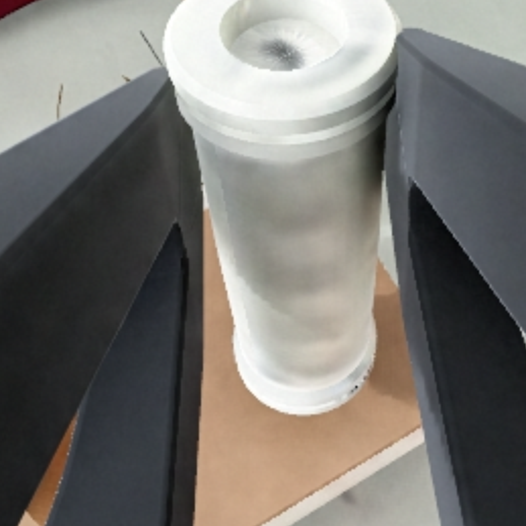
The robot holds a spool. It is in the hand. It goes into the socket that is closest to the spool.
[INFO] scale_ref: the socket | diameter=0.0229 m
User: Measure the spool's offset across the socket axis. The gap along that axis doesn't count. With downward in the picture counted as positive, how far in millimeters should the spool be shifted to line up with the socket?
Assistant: -5 mm

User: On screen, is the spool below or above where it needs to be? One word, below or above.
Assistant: below

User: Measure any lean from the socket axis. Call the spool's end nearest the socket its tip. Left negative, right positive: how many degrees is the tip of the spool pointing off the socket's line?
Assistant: 2°

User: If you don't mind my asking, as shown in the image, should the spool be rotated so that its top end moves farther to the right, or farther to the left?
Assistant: Its top end should move 2° farther to the right.

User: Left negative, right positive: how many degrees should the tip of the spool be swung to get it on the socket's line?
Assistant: -2°

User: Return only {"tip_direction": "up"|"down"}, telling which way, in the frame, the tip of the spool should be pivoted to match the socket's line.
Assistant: {"tip_direction": "up"}

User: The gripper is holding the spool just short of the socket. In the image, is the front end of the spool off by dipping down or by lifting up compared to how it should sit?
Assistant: down
